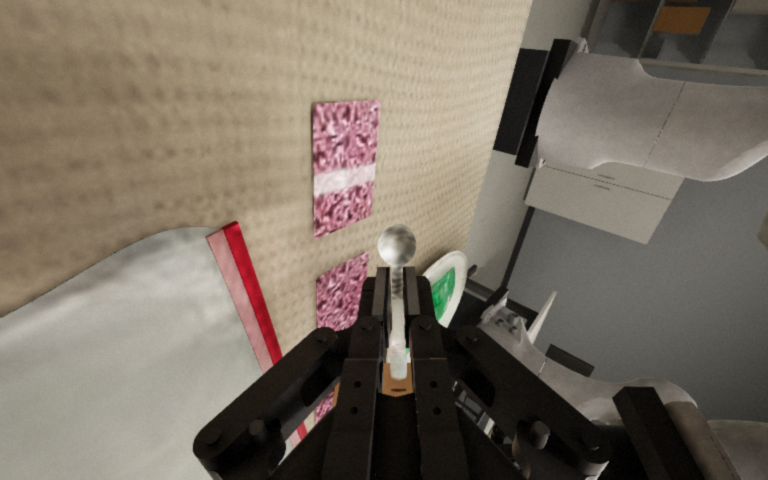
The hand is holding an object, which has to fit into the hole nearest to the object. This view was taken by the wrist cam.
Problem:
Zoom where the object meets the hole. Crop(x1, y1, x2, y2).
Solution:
crop(350, 320, 450, 420)
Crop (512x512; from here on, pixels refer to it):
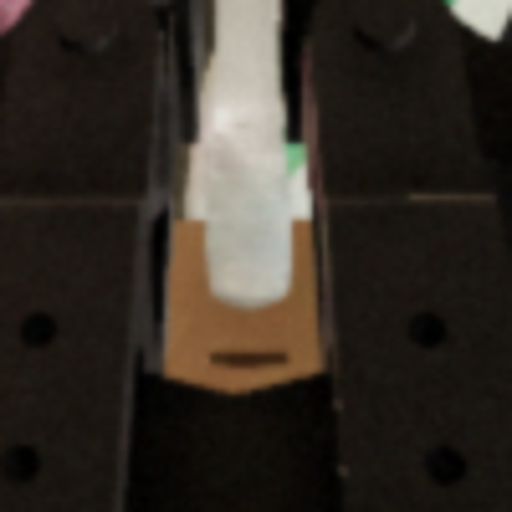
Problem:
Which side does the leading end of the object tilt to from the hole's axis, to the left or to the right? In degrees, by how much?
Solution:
left, 1°
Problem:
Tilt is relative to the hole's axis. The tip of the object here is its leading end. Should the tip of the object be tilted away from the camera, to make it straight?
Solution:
No
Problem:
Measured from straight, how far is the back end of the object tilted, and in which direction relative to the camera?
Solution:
7°, toward the camera
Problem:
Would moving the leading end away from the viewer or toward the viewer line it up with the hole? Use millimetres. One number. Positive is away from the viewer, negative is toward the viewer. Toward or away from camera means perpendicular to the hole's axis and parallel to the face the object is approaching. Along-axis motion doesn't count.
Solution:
4
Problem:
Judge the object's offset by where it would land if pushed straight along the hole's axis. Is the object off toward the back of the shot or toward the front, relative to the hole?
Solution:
Toward the front
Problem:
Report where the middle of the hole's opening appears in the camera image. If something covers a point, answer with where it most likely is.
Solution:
[248, 359]
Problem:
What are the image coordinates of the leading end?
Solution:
[249, 304]
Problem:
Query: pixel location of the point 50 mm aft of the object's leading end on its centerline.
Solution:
[248, 175]
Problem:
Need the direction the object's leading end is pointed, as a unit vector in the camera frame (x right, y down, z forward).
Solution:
[0.04, 0.67, 0.74]
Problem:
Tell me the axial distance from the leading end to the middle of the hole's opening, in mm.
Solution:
28 mm
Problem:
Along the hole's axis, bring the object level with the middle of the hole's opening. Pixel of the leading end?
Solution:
[254, 381]
